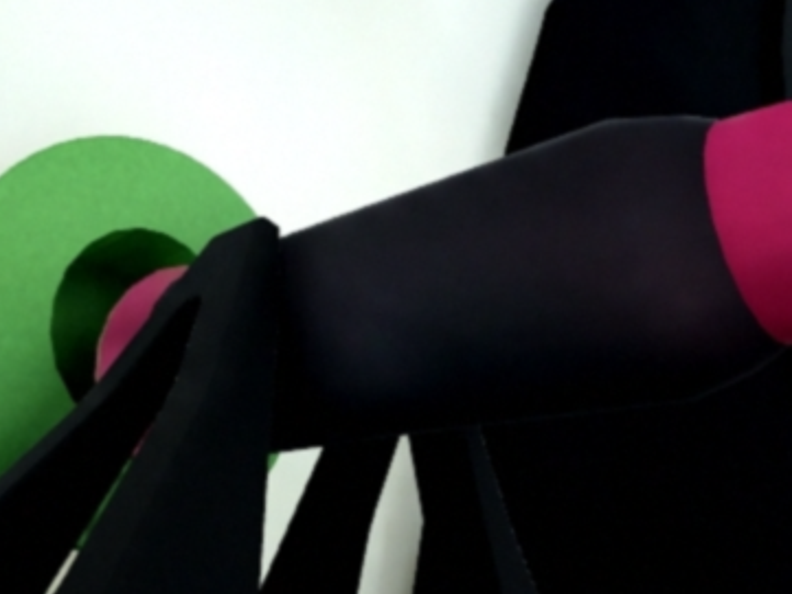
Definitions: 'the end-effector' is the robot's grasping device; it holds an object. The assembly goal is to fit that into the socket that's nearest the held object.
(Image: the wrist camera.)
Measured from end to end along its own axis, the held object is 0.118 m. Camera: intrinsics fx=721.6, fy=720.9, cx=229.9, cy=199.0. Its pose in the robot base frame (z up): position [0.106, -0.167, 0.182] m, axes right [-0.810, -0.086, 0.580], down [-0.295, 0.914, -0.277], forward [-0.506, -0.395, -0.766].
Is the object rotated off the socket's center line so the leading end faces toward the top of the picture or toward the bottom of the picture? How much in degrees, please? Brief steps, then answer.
Leading end at (182, 369)
50 mm back along its center line: (360, 338)
If it were straight, that would be at (359, 337)
The difference has a component of 1.2 px toward the bottom of the picture
At about 6.84 px/mm, that's 1.2 / 6.84 = 0.2 mm
Its tail end leans asin(0.2 / 50) = 0° that way
Final answer: 0°
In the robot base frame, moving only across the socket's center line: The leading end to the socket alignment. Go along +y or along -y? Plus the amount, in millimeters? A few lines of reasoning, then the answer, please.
Move toward the bottom of the picture ≈ -9.5 mm, along [-0.37, 0.93, 0.00]
Move to the far side ≈ -4.3 mm, along [-0.93, -0.37, 0.00]
y: -9.5 × 0.93 + -4.3 × -0.37 = -7.2 mm
Final answer: 7.2 mm -y
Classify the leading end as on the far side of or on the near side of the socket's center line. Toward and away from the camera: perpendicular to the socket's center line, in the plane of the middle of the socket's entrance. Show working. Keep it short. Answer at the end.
Leading end at (182, 369), socket at (146, 328)
Gap along the axis ≈ 3.6 mm
Pushed straight in, it lands at (173, 370)
Its miss has a component of 17.9 px to the far side
Scale that way ≈ 4.2 px/mm
Offset = 17.9 / 4.2 = 4.3 mm
Final answer: far side
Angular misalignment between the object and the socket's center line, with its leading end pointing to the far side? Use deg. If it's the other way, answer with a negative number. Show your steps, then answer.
If it were straight, the object would be seen about 32° from end-on
It's seen about 32° from end-on
Its tail end leans 32 - 32 = 0°
Final answer: 0
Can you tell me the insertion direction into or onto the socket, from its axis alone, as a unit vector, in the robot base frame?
[0.00, 0.00, -1.00]
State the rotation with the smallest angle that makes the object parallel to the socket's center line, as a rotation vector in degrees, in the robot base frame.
[0, 0, 0]
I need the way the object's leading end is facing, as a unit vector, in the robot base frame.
[0.00, 0.00, -1.00]
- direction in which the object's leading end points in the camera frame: [-0.58, 0.27, 0.77]
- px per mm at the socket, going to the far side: 4.3
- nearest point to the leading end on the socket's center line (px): (155, 326)
